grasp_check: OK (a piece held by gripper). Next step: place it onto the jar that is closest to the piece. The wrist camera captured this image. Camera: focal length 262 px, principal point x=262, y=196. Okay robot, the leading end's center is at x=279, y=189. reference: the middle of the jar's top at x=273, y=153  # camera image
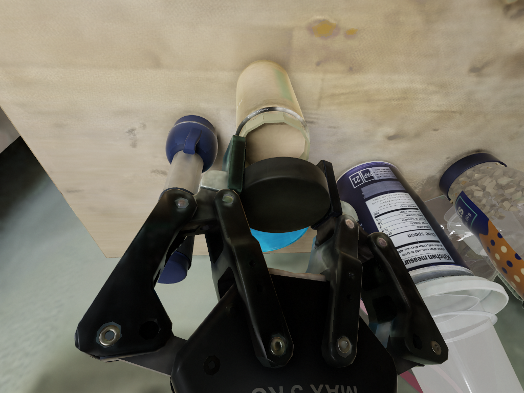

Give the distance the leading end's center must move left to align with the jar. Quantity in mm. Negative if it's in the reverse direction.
1

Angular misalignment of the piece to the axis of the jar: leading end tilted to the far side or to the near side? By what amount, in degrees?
8° to the near side

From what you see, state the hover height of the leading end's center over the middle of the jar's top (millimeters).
27

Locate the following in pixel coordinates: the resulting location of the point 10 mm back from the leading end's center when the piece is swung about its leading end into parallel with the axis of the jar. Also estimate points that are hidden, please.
x=281, y=202

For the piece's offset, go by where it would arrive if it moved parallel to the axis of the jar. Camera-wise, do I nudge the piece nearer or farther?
nearer

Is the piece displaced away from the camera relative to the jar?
Yes

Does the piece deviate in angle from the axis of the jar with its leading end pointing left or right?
right

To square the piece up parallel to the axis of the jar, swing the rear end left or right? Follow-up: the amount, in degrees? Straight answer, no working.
3° right

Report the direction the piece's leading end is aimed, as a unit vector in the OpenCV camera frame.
[-0.01, -0.79, 0.62]

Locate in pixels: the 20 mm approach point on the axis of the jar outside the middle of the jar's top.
x=276, y=174

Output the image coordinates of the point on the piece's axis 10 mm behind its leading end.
x=280, y=204

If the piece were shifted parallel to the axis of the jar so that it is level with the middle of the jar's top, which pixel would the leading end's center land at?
x=275, y=159
